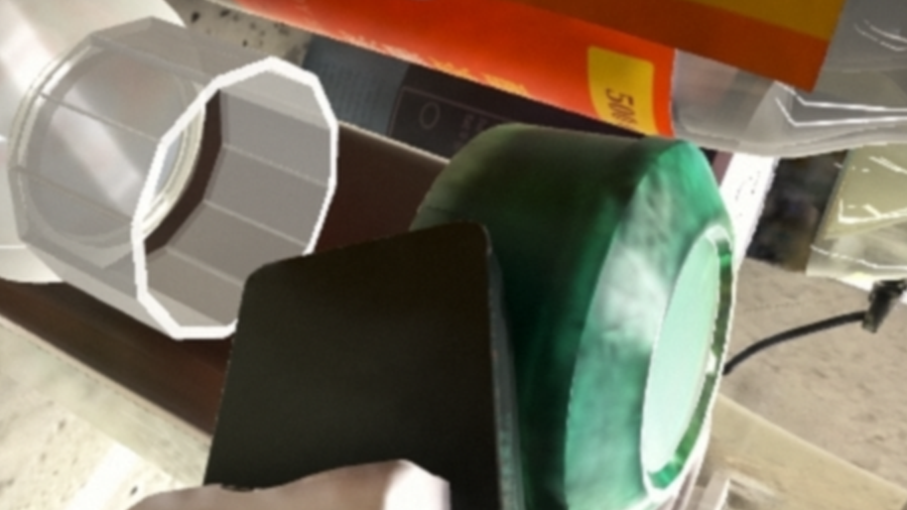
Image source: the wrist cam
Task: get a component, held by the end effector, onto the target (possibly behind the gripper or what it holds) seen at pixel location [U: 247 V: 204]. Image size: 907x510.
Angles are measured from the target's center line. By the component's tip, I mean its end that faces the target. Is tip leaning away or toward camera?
away

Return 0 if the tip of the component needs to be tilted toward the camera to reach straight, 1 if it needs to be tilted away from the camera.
0

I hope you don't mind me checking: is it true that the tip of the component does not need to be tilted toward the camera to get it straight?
No

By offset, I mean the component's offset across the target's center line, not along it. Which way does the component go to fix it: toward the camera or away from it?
Toward the camera, 6.5 mm.

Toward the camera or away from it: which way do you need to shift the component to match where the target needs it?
Toward

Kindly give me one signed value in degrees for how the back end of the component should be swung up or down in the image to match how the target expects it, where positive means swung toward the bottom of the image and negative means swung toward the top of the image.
+8°

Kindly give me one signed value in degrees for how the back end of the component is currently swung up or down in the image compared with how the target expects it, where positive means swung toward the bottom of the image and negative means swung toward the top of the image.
-8°

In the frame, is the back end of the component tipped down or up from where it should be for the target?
up
